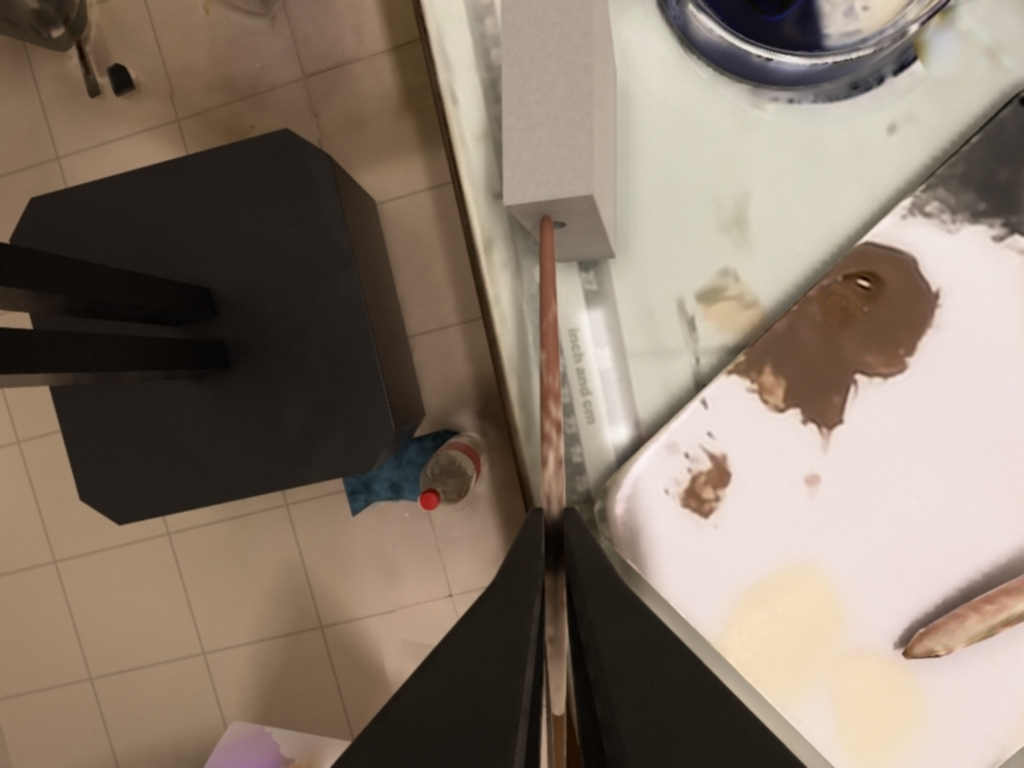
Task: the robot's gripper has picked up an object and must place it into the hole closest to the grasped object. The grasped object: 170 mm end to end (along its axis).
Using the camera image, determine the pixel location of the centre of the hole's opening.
[553, 225]
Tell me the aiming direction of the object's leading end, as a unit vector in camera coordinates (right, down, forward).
[-0.04, -0.98, -0.19]
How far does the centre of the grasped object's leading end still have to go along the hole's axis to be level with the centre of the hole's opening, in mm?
0 mm
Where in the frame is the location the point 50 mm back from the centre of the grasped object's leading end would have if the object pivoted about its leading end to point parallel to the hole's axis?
[547, 443]
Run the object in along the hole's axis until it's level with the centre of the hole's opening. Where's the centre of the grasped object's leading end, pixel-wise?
[546, 214]
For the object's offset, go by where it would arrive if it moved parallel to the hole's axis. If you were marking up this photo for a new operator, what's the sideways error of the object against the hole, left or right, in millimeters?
Left, 2 mm
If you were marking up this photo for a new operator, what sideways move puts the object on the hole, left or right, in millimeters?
Right, 2 mm
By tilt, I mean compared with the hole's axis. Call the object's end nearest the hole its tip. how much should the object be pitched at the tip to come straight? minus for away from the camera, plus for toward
-8.0°
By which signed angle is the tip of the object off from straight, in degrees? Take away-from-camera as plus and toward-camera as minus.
-8.0°
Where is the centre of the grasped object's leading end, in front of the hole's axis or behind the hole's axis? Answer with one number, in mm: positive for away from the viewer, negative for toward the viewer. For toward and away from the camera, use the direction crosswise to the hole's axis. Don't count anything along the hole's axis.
-7
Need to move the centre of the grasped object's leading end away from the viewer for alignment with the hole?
Yes
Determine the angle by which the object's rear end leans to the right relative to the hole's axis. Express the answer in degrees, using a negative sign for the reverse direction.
1.0
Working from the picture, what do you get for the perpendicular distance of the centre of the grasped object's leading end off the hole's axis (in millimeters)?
8 mm
